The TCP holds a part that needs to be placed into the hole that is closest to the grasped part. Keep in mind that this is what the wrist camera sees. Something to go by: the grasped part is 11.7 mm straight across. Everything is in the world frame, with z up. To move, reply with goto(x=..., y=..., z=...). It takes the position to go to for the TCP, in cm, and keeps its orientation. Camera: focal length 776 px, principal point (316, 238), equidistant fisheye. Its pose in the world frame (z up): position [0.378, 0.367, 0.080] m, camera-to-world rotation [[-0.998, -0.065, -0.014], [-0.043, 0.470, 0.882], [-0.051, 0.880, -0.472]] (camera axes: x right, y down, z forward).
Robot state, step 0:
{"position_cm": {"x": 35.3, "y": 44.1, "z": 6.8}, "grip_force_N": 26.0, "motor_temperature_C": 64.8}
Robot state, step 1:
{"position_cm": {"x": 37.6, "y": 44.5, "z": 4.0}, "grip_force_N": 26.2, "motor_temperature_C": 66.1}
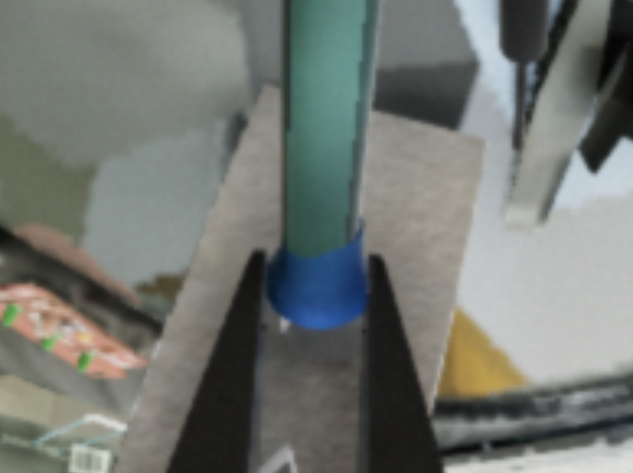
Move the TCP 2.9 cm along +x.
goto(x=40.5, y=44.5, z=4.0)
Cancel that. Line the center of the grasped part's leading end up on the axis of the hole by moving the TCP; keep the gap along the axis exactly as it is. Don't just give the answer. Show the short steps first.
Now at {"x": 37.6, "y": 44.5, "z": 4.0}
Move by {"x": -0.2, "y": 0.0, "z": -0.4}
x: 37.6 - 0.2 = 37.4
y: 44.5 + 0.0 = 44.5
z: 4.0 - 0.4 = 3.6
Answer: goto(x=37.4, y=44.5, z=3.6)
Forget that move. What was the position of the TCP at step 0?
{"x": 35.3, "y": 44.1, "z": 6.8}
